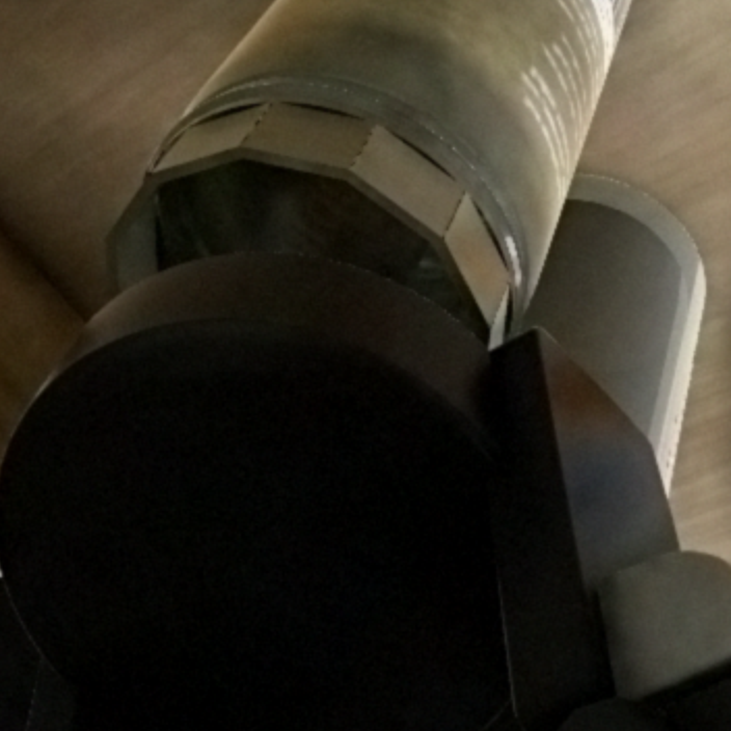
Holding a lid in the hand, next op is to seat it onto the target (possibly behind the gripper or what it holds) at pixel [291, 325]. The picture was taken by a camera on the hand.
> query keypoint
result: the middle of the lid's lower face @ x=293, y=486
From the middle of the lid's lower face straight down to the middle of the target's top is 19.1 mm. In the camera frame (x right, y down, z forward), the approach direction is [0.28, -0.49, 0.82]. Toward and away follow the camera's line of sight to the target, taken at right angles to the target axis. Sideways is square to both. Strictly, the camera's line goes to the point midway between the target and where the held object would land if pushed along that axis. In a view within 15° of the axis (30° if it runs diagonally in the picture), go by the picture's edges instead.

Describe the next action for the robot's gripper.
Tilt the lid's back end 3 degrees to the left and 12 degrees further from the camera, pivoting on its leading end. Shift the lid 7.9 mm to the left. Then push it straight on.

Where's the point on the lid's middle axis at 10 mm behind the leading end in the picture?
x=268, y=552

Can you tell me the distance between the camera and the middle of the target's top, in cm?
15.2 cm

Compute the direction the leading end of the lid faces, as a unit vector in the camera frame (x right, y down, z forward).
[0.15, -0.35, 0.92]

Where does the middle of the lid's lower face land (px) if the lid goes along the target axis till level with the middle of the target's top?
x=354, y=361
